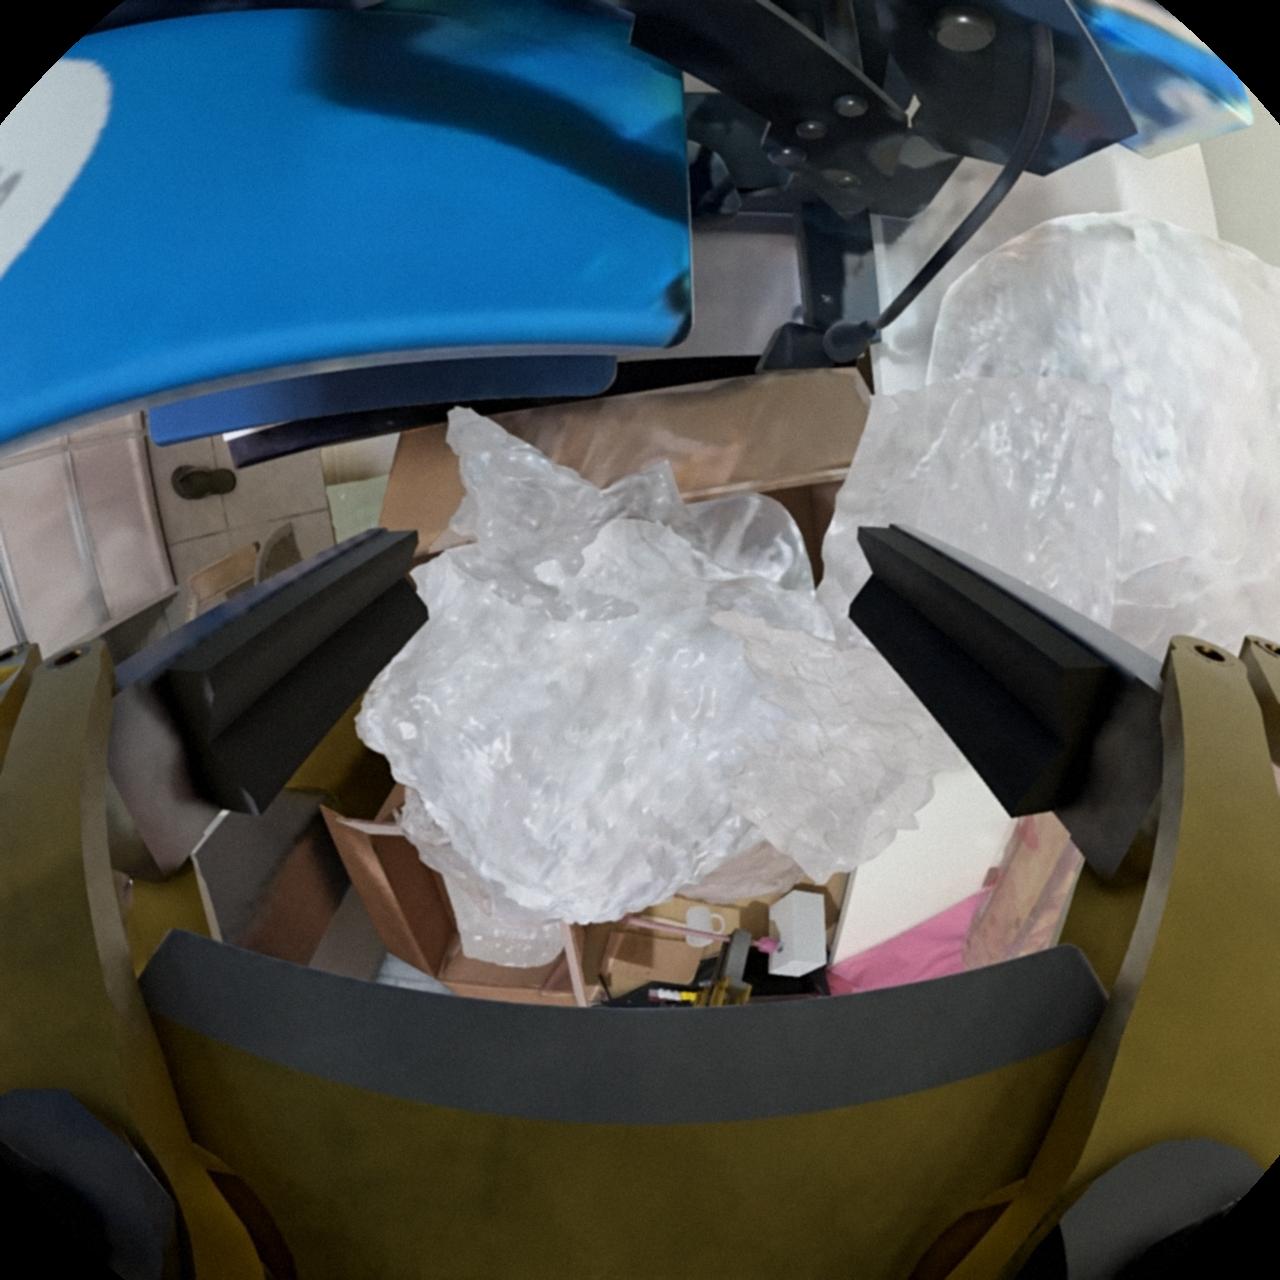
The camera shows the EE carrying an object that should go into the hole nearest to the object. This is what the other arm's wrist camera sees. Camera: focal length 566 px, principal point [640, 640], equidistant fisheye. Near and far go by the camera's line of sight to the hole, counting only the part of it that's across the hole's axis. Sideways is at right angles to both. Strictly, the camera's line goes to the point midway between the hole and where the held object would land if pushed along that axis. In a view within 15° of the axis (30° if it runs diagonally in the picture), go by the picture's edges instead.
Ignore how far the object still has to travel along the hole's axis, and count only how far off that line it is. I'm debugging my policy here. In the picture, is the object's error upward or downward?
Downward
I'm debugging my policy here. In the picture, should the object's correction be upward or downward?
Upward
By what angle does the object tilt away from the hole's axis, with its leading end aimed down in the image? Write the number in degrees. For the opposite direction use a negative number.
0
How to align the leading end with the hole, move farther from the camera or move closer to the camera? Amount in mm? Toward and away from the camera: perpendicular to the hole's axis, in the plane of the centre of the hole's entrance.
Can't tell exactly from this view: probably between 5.0 mm closer and 6.0 mm farther. A closer look or another angle would help.
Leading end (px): [775, 946]
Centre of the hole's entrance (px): [780, 944]
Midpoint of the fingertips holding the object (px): [737, 937]
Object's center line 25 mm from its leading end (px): [757, 943]
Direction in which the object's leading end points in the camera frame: [0.94, 0.31, 0.12]
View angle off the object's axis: 62°
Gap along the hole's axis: 6.7 mm
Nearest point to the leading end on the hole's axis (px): [775, 944]
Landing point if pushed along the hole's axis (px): [780, 946]
